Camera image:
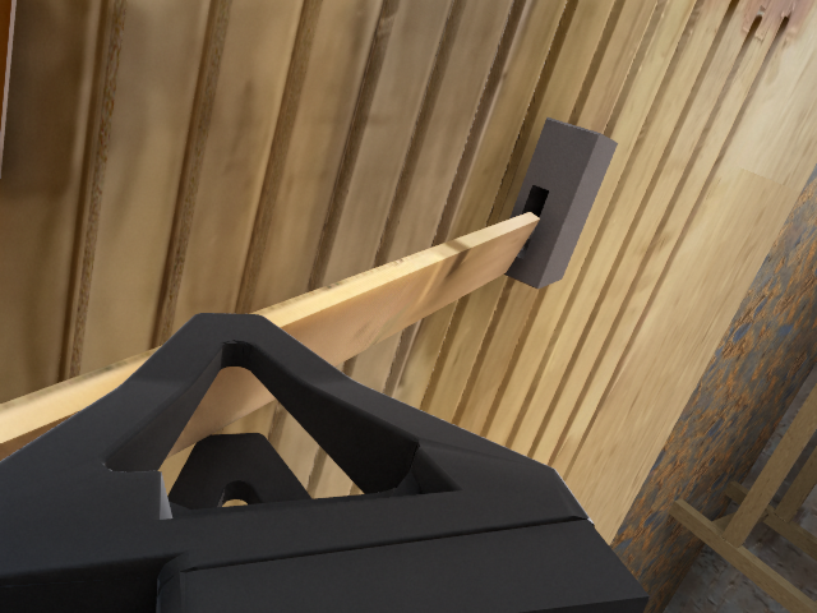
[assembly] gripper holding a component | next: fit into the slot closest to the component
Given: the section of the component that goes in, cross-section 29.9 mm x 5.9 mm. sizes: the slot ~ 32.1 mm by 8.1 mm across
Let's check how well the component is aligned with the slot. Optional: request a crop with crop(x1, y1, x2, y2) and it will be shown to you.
crop(390, 140, 580, 330)
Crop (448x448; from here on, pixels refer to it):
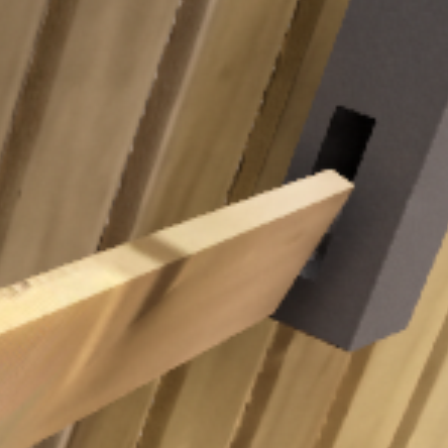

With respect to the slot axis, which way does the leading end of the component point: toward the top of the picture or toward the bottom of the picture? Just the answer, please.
up

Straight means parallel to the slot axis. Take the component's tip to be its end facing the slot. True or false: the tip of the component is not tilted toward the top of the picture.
False
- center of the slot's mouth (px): [325, 194]
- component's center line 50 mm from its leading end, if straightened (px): [197, 259]

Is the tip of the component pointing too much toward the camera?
Yes

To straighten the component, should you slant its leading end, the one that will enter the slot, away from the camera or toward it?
away

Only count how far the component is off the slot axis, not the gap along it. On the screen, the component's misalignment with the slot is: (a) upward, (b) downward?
(b) downward

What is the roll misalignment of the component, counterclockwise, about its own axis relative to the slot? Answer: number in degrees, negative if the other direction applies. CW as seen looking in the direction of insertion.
-14

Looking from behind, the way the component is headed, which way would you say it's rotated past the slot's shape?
Clockwise.
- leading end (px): [301, 243]
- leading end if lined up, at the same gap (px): [319, 194]
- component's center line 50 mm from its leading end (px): [175, 301]
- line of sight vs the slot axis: 18 degrees

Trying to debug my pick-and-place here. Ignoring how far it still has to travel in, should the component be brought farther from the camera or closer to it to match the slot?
Closer

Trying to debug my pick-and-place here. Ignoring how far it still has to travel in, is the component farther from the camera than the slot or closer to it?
Farther
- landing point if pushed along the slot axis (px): [308, 241]
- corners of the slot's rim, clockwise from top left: [336, 104], [377, 119], [314, 281], [276, 265]
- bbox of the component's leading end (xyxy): [251, 168, 355, 314]
